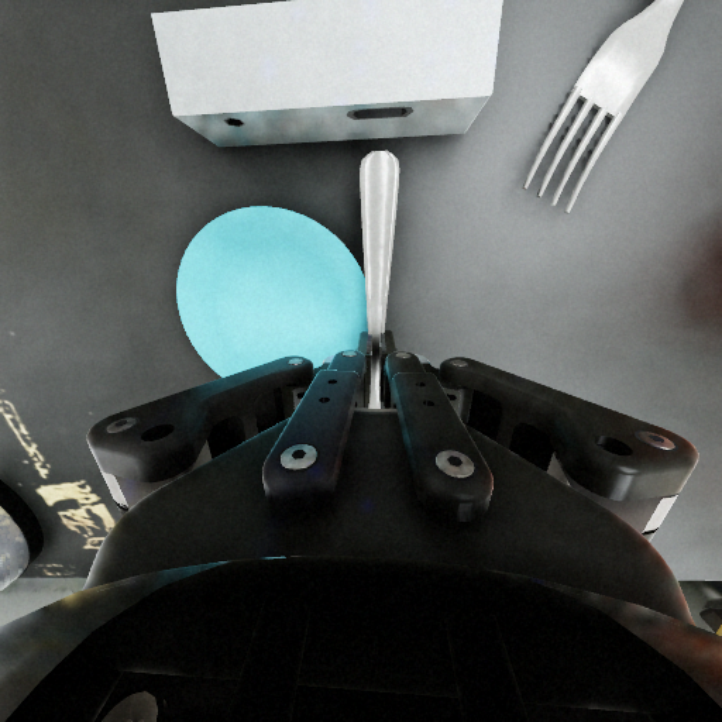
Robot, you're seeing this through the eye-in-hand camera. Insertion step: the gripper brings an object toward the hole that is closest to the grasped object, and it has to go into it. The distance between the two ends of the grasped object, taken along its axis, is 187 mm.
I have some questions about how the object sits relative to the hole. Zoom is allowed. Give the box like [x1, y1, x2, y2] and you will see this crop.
[260, 40, 510, 290]
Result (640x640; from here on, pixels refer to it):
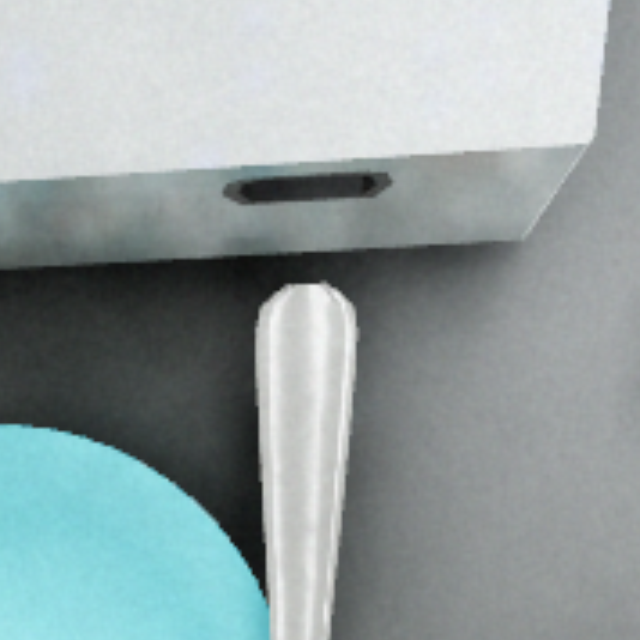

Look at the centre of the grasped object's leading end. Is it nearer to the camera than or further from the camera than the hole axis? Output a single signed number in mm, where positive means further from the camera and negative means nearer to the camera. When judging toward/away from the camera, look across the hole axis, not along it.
3

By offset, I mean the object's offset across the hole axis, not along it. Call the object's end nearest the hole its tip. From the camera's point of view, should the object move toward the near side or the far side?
Toward the near side.

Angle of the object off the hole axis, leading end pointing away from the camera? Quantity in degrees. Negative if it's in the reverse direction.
-1

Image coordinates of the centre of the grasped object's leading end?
(307, 284)

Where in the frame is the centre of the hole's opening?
(306, 188)

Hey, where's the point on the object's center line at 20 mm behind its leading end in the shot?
(304, 430)

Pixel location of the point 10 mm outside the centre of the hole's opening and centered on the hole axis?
(306, 271)

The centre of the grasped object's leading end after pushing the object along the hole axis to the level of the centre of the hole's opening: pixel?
(307, 199)

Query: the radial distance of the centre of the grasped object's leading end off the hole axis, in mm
3

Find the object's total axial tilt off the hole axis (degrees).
2
